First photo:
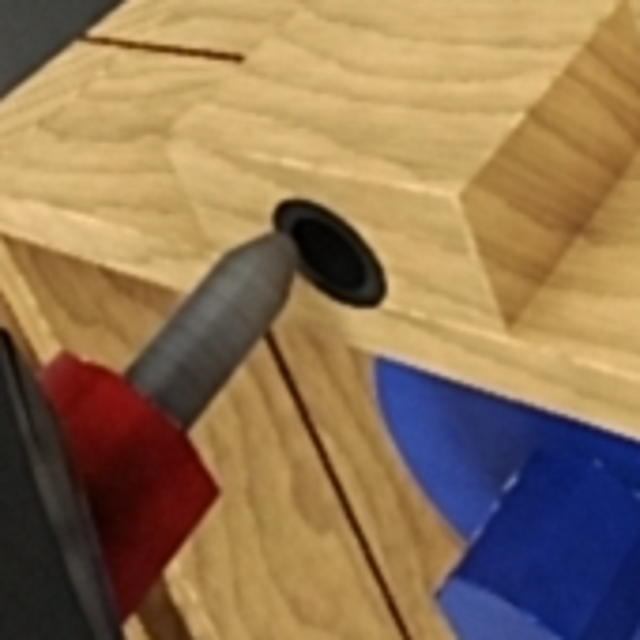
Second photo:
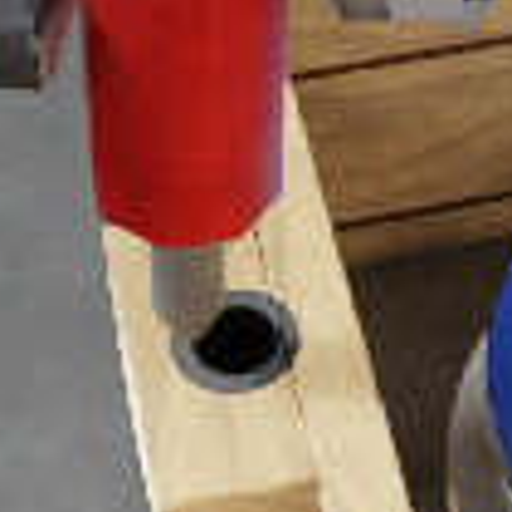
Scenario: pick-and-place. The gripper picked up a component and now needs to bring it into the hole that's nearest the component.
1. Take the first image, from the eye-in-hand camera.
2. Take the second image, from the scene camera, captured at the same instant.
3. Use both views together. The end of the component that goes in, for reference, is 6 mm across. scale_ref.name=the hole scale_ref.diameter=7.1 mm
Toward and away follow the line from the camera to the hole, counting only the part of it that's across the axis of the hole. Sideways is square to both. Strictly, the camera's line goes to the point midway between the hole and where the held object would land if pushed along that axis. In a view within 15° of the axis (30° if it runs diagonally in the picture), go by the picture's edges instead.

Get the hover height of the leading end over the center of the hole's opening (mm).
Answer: 3

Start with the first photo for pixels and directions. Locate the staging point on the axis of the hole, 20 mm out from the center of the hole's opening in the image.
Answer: (158, 443)

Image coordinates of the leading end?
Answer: (284, 242)

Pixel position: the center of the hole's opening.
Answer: (328, 254)

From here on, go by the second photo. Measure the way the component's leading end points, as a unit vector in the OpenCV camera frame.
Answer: [-0.10, 0.67, 0.74]

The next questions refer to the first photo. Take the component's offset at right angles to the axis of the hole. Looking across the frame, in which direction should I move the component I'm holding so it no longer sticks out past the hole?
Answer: To the right.

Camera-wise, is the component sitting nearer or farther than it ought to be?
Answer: nearer

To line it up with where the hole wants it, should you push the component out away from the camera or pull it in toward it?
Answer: Push out

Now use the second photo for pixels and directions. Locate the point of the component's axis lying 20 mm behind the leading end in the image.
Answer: (185, 161)

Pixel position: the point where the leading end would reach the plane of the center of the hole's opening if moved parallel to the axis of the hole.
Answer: (192, 352)

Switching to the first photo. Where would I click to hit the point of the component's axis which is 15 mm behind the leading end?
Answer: (161, 395)

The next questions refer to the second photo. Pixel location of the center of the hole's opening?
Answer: (235, 340)

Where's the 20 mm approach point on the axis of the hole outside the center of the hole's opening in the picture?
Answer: (219, 182)

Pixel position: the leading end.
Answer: (189, 329)

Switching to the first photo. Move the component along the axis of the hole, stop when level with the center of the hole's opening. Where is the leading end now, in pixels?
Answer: (309, 216)

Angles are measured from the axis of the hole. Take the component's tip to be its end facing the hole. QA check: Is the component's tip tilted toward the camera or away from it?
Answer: The tip is tilted 2° toward the camera.

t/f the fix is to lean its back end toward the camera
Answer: true

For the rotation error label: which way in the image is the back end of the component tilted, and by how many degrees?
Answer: Right, 3°

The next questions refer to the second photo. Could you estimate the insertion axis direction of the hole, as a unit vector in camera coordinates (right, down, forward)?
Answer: [-0.03, 0.65, 0.76]
